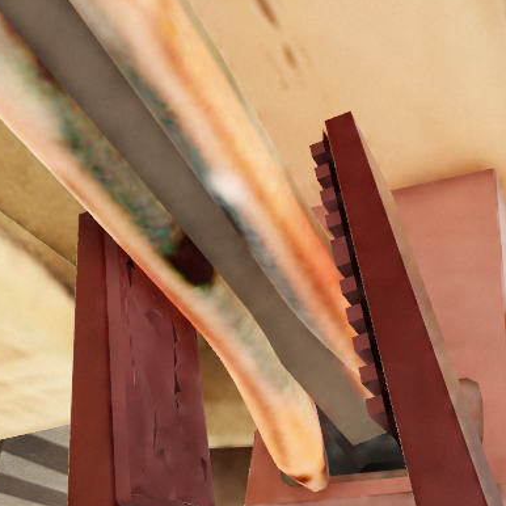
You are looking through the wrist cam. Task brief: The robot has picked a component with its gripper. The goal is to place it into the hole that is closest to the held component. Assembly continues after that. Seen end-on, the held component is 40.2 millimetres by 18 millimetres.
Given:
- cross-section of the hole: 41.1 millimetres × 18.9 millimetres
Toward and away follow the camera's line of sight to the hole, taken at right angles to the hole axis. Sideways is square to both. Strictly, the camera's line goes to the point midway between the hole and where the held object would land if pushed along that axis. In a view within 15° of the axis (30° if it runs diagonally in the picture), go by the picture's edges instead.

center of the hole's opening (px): (378,432)
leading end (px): (374,428)
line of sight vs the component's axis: 30 degrees
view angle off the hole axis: 31 degrees
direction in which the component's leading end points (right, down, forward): [0.29, 0.54, 0.79]
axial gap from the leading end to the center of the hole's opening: 0.002 m
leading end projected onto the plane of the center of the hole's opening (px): (377,432)
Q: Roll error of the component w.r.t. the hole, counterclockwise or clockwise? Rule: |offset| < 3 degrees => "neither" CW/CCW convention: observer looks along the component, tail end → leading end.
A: counterclockwise
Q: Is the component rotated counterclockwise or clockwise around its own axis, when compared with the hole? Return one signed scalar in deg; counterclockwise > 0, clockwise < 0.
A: 18
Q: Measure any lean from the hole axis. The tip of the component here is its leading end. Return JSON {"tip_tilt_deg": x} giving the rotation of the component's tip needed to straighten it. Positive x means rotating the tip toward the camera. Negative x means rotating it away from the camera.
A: {"tip_tilt_deg": 2}
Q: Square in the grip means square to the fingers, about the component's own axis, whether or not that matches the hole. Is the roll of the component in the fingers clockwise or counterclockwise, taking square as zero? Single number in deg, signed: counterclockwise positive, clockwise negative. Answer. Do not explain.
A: 7
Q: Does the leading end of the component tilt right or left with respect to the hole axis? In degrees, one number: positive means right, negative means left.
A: -1
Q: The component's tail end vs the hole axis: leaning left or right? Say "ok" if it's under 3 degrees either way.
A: ok
